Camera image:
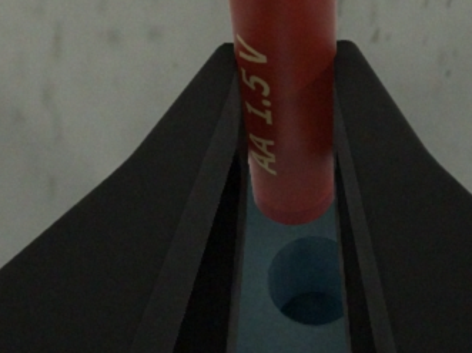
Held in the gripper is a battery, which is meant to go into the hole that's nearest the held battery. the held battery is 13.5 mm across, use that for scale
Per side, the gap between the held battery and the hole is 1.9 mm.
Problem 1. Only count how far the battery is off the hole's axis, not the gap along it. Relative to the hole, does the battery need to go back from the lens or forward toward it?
Forward toward the lens, 4.0 mm.

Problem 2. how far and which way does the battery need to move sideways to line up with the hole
3.0 mm right

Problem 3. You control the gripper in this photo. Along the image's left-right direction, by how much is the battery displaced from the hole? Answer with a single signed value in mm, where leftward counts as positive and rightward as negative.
+3.0 mm

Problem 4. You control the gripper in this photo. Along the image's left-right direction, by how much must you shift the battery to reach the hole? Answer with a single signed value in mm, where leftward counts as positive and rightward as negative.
-3.0 mm
